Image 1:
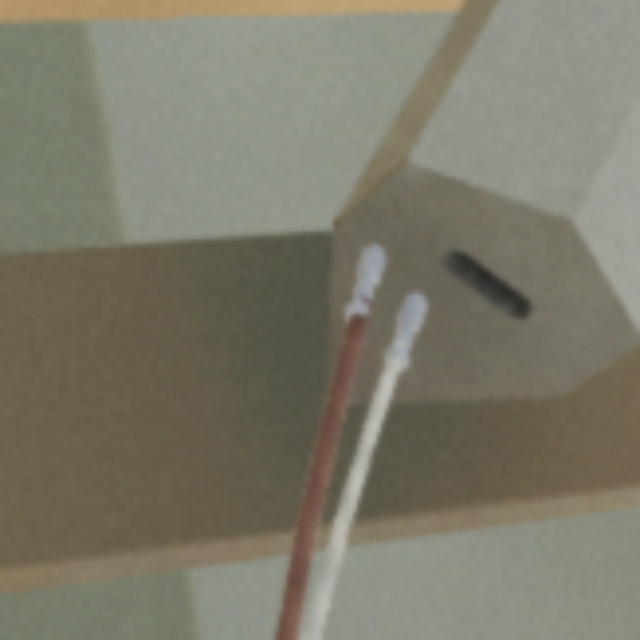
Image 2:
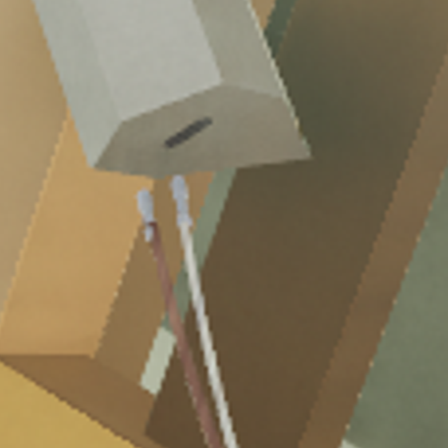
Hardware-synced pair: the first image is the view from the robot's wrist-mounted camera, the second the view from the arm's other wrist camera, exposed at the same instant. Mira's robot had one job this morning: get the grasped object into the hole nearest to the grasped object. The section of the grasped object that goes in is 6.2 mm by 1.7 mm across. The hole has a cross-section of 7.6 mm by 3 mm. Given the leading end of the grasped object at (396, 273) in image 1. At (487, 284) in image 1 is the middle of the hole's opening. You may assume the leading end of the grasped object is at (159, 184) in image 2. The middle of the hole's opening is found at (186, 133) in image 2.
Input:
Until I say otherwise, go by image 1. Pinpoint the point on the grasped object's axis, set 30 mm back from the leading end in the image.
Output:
(313, 585)

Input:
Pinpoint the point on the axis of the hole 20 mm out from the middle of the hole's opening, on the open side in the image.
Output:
(367, 502)

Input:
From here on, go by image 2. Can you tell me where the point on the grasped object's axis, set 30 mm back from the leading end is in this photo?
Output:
(209, 389)

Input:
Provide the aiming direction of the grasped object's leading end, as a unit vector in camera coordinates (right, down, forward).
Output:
[-0.13, -0.76, 0.63]

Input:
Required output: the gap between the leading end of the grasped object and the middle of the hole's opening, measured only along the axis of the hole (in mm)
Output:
3.7 mm

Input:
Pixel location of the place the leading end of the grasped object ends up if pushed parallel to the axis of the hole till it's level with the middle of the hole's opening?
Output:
(150, 157)

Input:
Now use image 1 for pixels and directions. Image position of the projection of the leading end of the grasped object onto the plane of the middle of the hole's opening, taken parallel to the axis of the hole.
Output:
(419, 234)

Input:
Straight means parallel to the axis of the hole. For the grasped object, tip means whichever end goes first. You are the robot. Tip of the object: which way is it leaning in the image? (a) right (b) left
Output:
b

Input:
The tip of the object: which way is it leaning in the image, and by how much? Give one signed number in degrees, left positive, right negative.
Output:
10°

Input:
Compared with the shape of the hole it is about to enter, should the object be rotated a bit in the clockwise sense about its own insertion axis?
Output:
No

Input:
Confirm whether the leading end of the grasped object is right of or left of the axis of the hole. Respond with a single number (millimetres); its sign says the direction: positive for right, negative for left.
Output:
-5.9

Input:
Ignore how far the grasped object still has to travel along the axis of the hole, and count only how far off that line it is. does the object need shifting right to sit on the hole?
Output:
yes

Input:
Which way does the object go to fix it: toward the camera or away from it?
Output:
Away from the camera, 1.3 mm.

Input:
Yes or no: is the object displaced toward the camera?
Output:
Yes

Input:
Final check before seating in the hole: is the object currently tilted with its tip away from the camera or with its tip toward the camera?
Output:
It is tilted with its tip 17° away from the camera.

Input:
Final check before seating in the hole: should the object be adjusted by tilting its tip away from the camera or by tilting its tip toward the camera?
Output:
It should be adjusted by tilting its tip 17° toward the camera.
